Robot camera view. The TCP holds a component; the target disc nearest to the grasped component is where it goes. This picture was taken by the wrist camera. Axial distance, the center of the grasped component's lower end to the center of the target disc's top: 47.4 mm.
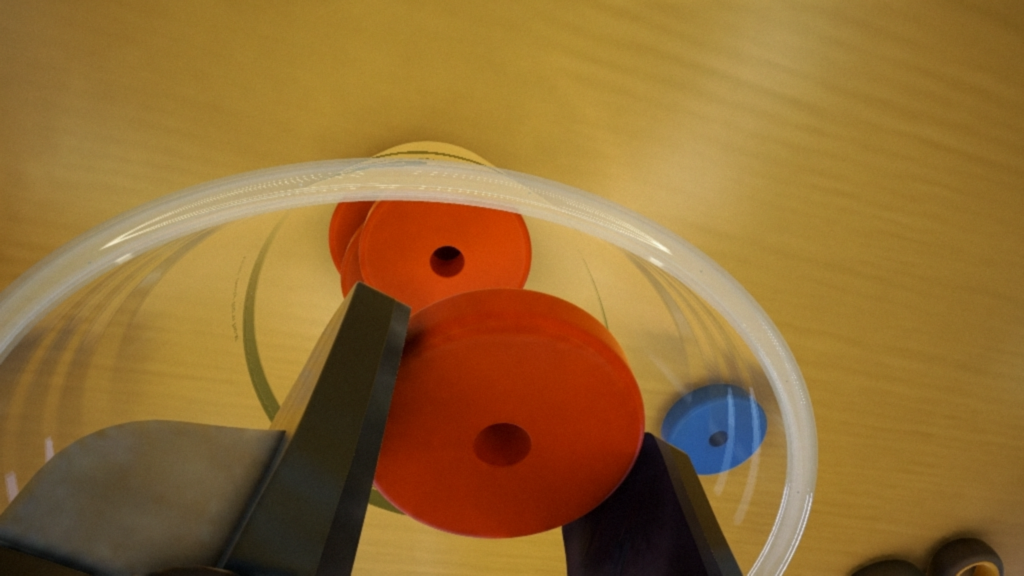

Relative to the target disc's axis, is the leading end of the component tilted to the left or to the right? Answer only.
Right
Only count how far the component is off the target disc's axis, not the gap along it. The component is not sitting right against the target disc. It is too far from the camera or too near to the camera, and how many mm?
Too far from the camera, by 0.7 mm.
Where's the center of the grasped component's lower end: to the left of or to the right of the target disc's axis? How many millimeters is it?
Right, 6.7 mm
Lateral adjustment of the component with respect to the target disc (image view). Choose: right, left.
Left
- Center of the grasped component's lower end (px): (499,399)
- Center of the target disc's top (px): (447,262)
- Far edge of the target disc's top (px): (455,335)
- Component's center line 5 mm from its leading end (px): (501,423)
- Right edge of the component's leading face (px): (630,390)
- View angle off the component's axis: 39 degrees
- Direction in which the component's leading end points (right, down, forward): [-0.06, -0.47, 0.88]
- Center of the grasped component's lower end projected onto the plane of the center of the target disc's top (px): (478,262)
